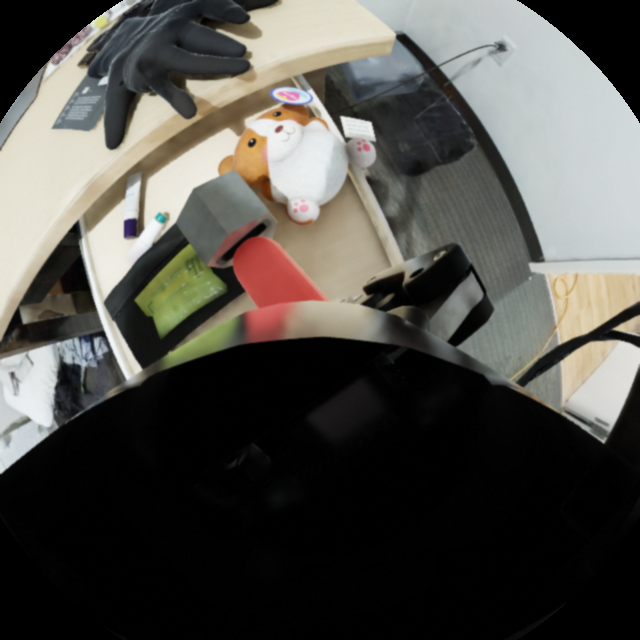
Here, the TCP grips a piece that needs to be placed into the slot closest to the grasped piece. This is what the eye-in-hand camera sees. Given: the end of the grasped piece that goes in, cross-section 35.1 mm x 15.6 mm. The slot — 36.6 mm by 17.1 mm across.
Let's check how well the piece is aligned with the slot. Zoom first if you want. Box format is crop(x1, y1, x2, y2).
crop(190, 230, 300, 340)
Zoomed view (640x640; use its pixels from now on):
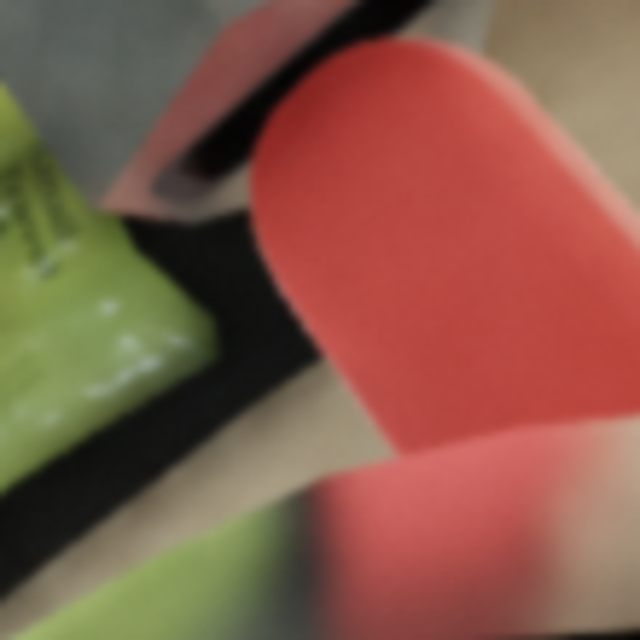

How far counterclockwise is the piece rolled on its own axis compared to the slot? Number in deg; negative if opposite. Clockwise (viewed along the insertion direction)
14.9

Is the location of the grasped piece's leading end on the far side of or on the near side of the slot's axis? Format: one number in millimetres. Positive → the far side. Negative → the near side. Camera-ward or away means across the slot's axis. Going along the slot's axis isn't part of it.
2.5

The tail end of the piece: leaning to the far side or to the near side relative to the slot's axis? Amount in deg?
0.8 degrees to the far side

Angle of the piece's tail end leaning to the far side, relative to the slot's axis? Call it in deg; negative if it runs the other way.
0.8

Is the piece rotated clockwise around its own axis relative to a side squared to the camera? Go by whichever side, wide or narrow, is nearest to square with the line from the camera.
no

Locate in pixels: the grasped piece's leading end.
(315, 84)

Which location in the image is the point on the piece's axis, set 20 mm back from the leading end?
(419, 215)

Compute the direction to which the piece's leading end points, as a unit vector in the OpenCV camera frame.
[-0.62, -0.78, -0.12]

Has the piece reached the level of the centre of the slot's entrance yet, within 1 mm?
yes

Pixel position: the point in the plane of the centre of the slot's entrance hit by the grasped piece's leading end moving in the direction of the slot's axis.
(313, 80)
